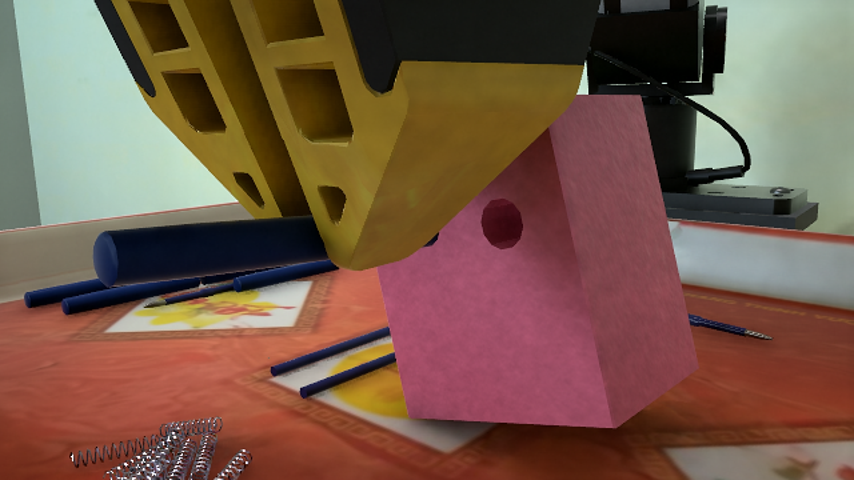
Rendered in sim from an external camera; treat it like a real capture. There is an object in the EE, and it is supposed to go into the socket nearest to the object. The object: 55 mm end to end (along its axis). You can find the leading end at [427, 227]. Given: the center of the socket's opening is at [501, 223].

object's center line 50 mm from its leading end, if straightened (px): [146, 282]
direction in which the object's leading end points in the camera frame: [0.68, -0.08, 0.73]
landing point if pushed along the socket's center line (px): [509, 211]
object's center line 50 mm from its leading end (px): [144, 255]
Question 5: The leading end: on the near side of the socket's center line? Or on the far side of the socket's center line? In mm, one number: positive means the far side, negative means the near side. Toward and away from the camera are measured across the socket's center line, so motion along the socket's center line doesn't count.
-2.6
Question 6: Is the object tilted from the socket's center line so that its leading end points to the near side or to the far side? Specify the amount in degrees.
far side, 1 degree
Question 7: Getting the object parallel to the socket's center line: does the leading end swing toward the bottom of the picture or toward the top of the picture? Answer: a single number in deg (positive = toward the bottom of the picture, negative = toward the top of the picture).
-4
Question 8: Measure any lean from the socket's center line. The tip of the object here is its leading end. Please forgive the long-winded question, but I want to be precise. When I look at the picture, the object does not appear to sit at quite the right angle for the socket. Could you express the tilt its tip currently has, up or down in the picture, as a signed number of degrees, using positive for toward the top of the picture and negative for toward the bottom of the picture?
-4°
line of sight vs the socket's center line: 38 degrees
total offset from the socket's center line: 3.4 mm
